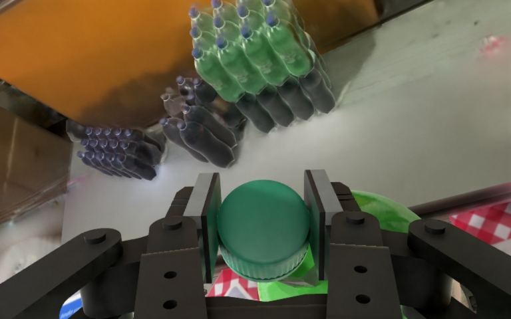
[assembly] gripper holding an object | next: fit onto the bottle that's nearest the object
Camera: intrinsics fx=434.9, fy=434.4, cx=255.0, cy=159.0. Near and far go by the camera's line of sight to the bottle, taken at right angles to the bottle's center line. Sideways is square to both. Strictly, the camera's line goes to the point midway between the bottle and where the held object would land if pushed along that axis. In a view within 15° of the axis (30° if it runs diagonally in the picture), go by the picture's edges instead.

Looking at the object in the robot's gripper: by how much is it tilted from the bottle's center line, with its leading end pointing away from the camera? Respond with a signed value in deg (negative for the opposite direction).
17
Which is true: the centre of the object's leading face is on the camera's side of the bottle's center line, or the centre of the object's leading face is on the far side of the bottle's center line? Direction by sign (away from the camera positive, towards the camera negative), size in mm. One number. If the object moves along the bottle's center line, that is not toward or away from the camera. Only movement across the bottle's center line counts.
6
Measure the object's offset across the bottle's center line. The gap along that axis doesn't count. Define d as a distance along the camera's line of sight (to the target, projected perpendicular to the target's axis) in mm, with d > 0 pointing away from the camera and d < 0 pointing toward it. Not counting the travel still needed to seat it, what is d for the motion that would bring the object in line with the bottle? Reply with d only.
-6
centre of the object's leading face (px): x=263, y=238
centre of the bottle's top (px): x=291, y=247
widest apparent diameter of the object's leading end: 89 px
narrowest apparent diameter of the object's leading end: 84 px
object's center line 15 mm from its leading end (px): x=263, y=220
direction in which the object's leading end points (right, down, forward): [0.03, 0.53, 0.85]
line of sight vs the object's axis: 22°
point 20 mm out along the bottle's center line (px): x=269, y=234
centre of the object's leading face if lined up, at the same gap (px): x=278, y=240
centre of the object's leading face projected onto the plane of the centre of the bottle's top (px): x=277, y=245
